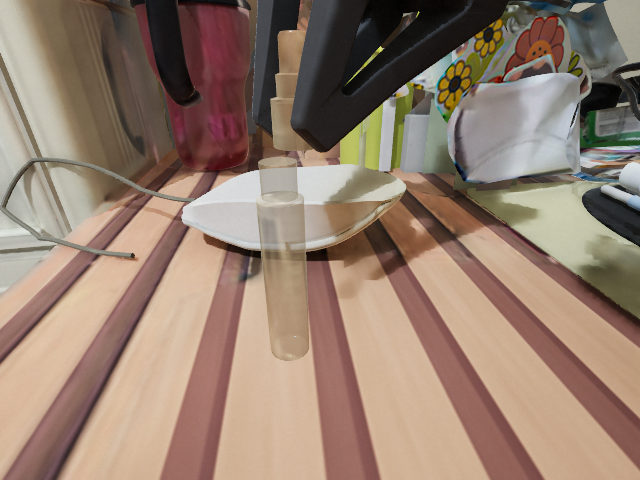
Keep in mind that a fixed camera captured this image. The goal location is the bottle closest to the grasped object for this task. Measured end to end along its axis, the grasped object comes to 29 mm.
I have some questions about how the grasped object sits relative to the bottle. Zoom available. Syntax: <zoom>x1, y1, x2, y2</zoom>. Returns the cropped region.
<zoom>180, 20, 390, 230</zoom>
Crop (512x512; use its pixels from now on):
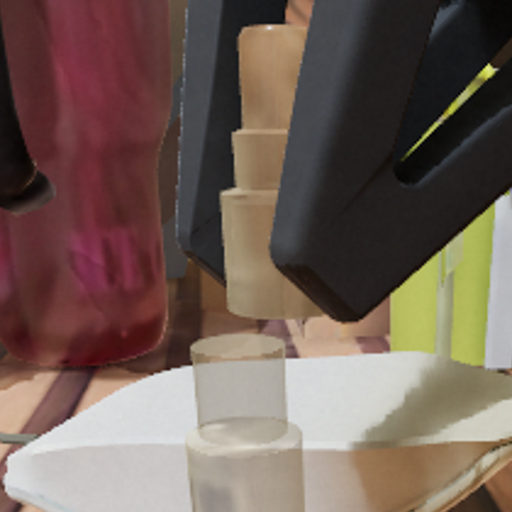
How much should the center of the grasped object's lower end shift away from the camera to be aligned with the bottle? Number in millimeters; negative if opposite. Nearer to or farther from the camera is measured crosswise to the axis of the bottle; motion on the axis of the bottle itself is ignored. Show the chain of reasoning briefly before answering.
Bottom at [286, 307], bottle at [237, 344]
Gap along the axis ≈ 2.3 mm
Pushed straight on, it lands at [287, 326]
Its miss has a component of 16.6 px away from the camera
Scale that way ≈ 2.09 px/mm
Offset = 16.6 / 2.09 = 7.9 mm
So: -7.9
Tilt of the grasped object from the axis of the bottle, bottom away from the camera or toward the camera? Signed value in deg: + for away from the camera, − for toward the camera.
-1
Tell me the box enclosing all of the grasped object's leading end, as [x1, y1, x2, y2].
[229, 296, 344, 319]
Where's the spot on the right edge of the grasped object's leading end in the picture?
[344, 305]
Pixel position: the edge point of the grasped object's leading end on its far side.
[284, 296]
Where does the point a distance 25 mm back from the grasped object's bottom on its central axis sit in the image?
[277, 71]
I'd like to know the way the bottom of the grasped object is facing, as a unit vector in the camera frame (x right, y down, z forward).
[0.01, 0.90, 0.44]
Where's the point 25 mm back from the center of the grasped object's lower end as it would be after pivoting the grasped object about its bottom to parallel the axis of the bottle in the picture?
[277, 71]
